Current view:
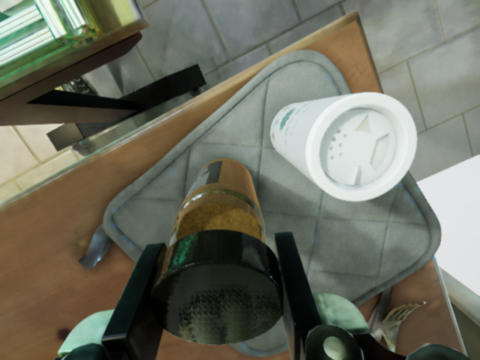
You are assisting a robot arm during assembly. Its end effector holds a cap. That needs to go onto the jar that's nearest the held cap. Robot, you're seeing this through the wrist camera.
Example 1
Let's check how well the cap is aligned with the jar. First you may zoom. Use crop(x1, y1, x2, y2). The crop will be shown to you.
crop(100, 150, 310, 360)
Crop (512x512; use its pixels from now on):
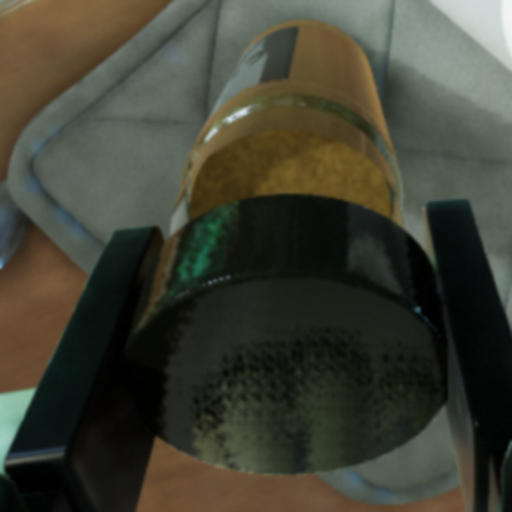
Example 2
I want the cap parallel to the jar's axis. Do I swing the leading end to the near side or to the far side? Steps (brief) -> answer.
Leading end at [293, 303]
10 mm back along its center line: [290, 364]
If it were straight, that would be at [289, 351]
The difference has a component of 14.3 px to the far side
At about 6.1 px/mm, that's 14.3 / 6.1 = 2.3 mm
Its tail end leans asin(2.3 / 10) = 13° that way, so its leading end points to the near side
Answer: far side
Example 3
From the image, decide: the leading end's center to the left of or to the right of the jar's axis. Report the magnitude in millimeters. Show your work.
Leading end at [293, 303], jar at [290, 212]
Gap along the axis ≈ 21.8 mm
Pushed straight on, it lands at [298, 227]
Its miss has a component of 9.1 px right
Scale that way ≈ 5.38 px/mm
Offset = 9.1 / 5.38 = 1.7 mm
Answer: 1.7 mm right
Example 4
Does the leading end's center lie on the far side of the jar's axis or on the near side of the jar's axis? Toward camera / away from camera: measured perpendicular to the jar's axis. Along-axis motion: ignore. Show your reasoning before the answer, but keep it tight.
Leading end at [293, 303], jar at [290, 212]
Gap along the axis ≈ 21.8 mm
Pushed straight on, it lands at [298, 227]
Its miss has a component of 14.6 px to the far side
Scale that way ≈ 4.8 px/mm
Offset = 14.6 / 4.8 = 3.0 mm
Answer: far side
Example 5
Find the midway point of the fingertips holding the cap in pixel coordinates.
[298, 258]
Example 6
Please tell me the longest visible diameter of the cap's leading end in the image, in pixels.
293
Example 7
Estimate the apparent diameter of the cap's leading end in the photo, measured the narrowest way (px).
198
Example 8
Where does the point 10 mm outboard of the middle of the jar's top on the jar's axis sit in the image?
[287, 242]
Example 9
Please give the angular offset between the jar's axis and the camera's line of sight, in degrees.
29
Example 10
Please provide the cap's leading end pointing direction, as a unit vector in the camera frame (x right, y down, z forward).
[-0.04, -0.50, 0.87]
